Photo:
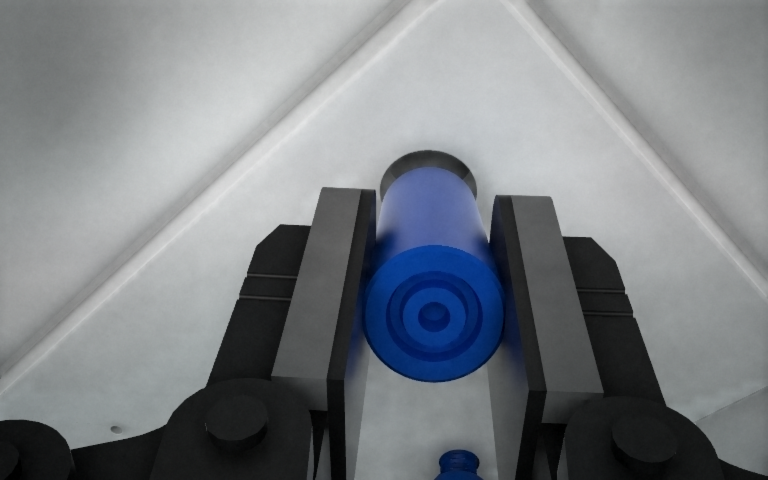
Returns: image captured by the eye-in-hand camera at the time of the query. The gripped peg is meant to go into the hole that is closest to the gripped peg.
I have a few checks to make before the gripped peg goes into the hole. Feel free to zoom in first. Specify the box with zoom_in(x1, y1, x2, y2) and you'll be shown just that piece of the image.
zoom_in(230, 30, 680, 480)
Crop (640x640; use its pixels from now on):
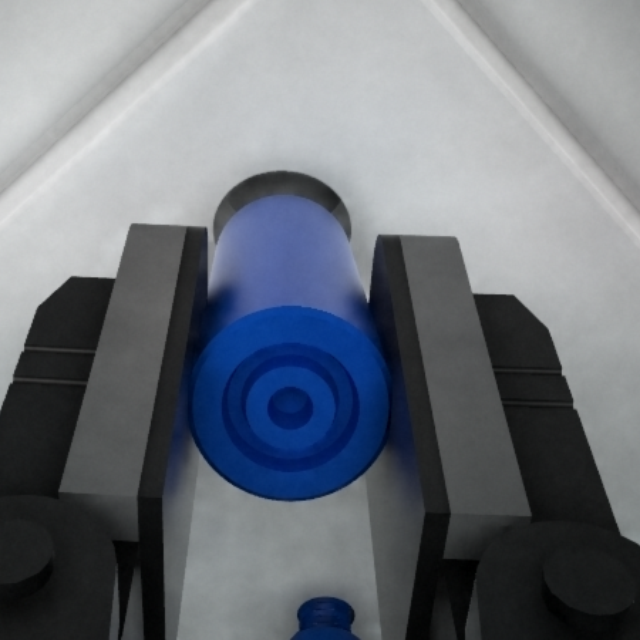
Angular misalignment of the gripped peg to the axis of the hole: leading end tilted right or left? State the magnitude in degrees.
left, 1 deg
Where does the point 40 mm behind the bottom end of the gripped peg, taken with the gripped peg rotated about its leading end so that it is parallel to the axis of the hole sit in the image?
[275, 506]
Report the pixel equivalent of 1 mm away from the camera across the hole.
6.9
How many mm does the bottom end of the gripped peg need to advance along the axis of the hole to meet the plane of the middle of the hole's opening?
5.7 mm
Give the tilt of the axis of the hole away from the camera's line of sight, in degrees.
32 deg
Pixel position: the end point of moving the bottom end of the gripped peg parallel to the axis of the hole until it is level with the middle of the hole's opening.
[283, 235]
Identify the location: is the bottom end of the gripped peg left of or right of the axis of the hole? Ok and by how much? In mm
right, 0.2 mm
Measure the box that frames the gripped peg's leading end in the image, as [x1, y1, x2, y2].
[215, 194, 350, 326]
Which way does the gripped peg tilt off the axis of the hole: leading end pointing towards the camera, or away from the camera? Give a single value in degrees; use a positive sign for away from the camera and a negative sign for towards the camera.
20
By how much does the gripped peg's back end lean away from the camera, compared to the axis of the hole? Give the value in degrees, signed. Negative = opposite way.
-20
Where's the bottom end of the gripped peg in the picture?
[282, 261]
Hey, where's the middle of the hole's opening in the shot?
[281, 232]
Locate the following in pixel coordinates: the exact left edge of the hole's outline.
[213, 230]
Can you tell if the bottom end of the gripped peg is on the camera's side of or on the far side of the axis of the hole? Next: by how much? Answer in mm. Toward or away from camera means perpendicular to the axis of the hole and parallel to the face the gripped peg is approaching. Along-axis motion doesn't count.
far side, 0.5 mm
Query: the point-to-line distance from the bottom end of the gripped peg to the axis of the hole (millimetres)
0.6 mm
